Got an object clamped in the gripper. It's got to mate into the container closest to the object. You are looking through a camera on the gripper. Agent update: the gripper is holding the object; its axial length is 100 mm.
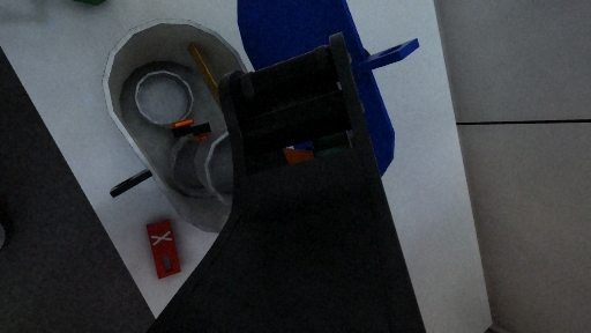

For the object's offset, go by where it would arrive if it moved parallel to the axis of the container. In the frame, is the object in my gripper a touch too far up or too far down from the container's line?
up
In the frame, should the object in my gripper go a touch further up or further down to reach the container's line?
down
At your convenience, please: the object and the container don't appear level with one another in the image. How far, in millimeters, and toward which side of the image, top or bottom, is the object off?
Toward the top, 11 mm
